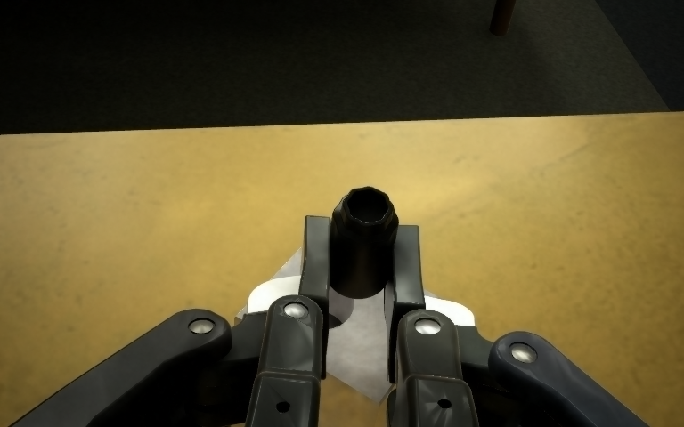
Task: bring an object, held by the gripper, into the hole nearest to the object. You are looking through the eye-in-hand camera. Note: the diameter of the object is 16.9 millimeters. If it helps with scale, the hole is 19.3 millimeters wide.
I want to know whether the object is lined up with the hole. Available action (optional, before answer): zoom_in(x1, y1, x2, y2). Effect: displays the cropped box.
zoom_in(220, 140, 490, 410)
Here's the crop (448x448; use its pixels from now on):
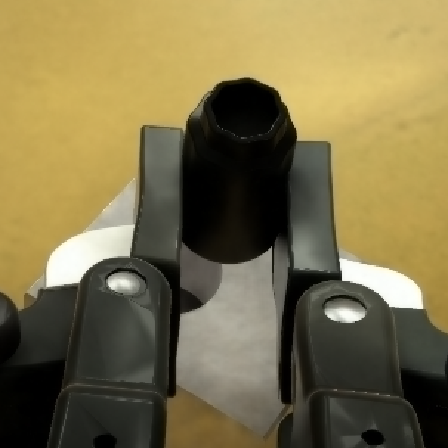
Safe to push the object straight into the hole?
No. Tilt the object's top 7.9 degrees further from the camera, pivoting on its lower end. Move the object 8.6 mm to the left and 4.3 mm further from the camera. Then push it straight in.
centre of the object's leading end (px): (227, 217)
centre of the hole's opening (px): (166, 268)
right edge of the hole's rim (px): (222, 276)
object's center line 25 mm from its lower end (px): (242, 126)
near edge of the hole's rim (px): (158, 314)
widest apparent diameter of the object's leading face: 108 px
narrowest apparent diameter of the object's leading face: 92 px
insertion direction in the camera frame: [-0.09, 0.68, 0.73]
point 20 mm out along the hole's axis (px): (175, 192)
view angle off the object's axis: 31.7 degrees
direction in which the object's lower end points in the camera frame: [-0.07, 0.58, 0.81]
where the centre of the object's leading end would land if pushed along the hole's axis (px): (213, 295)
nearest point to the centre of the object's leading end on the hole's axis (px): (175, 189)
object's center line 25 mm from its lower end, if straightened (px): (245, 108)
